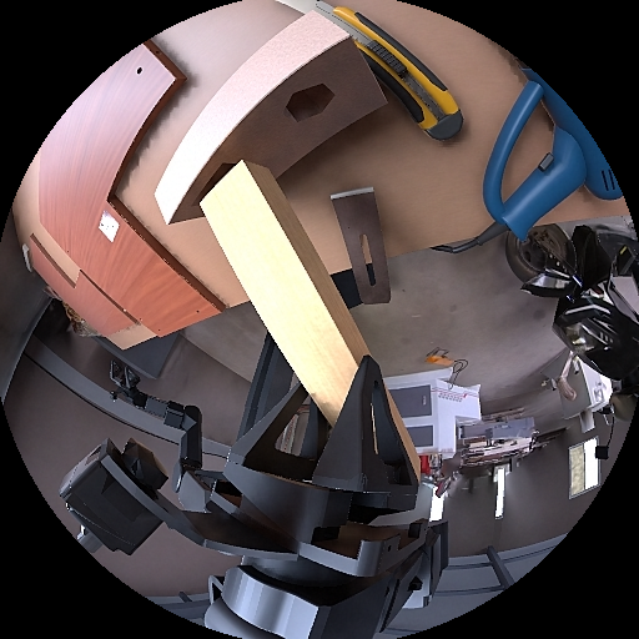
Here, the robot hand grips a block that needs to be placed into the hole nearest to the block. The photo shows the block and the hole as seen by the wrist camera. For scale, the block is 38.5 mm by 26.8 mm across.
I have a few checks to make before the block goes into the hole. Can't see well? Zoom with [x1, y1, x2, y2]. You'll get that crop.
[70, 130, 370, 430]
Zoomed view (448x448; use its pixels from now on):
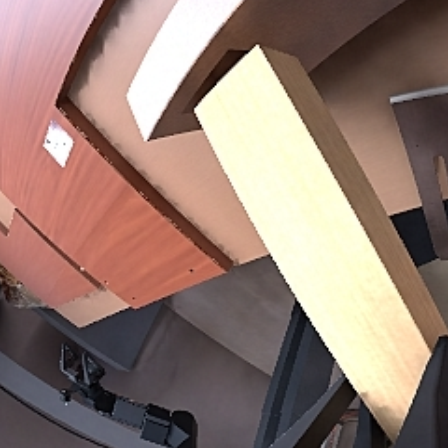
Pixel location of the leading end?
(244, 80)
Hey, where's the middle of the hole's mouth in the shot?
(229, 82)
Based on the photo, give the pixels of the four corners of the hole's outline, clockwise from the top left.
(228, 49), (281, 53), (229, 107), (180, 114)
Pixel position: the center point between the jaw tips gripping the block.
(408, 351)
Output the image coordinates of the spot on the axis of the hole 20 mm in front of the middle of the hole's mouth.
(246, 115)
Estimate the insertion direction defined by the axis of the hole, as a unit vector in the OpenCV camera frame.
[-0.48, -0.85, -0.22]
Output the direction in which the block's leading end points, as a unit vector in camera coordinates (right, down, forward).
[-0.48, -0.85, -0.20]
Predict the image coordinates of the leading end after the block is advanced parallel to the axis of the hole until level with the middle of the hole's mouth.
(233, 60)
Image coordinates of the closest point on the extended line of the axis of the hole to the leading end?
(239, 101)
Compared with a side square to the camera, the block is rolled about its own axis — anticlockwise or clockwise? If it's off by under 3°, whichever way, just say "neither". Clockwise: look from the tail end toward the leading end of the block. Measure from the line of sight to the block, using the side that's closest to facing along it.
Anticlockwise
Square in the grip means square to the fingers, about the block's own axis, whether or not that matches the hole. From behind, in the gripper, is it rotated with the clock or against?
with
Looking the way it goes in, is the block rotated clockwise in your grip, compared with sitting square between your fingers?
Yes
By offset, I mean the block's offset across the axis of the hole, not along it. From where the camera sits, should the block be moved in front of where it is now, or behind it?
behind
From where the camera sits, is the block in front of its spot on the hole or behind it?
in front
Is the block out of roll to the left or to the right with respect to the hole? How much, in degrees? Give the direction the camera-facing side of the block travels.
Right, 8.8°
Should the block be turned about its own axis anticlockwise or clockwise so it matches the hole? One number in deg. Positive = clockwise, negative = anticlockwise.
-8.8
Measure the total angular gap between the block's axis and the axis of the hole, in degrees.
1.1°
